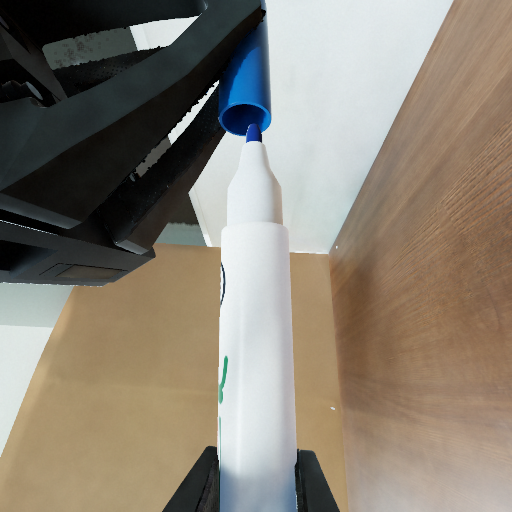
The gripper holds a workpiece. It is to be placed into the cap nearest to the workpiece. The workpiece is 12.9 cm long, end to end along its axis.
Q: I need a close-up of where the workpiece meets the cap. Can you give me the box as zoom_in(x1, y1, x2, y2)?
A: zoom_in(110, 0, 400, 290)
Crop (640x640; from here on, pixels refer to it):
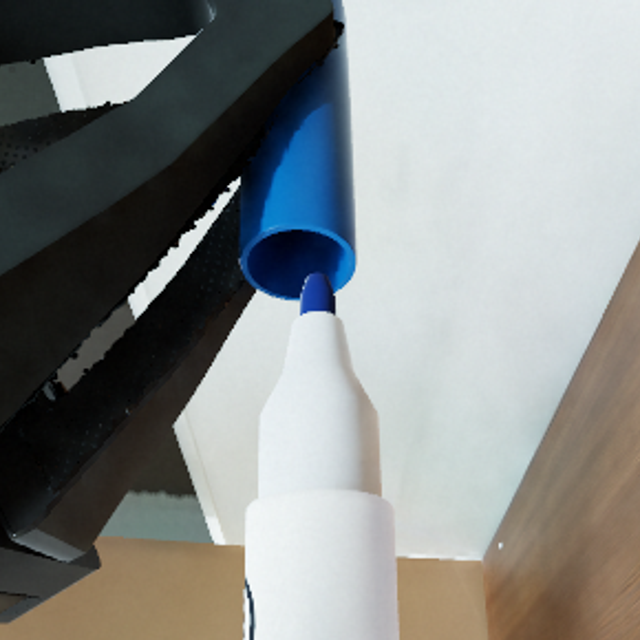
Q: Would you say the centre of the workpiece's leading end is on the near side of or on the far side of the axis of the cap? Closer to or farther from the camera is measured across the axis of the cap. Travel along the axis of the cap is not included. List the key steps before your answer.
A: Leading end at (317, 274), cap at (298, 266)
Gap along the axis ≈ 8.0 mm
Pushed straight in, it lands at (316, 211)
Its miss has a component of 55.0 px to the near side
Scale that way ≈ 5.71 px/mm
Offset = 55.0 / 5.71 = 9.6 mm
Final answer: near side
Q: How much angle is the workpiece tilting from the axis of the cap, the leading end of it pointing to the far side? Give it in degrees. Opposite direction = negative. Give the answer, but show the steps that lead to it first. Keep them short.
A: If it were straight, the workpiece would be seen about 55° from end-on
It's seen about 53° from end-on
Its tail end leans 55 - 53 = 2° to the near side, so its leading end points to the far side
Final answer: 2
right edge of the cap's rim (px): (350, 266)
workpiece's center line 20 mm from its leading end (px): (319, 442)
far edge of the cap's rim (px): (299, 297)
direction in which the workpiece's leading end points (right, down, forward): [-0.01, -0.98, 0.17]
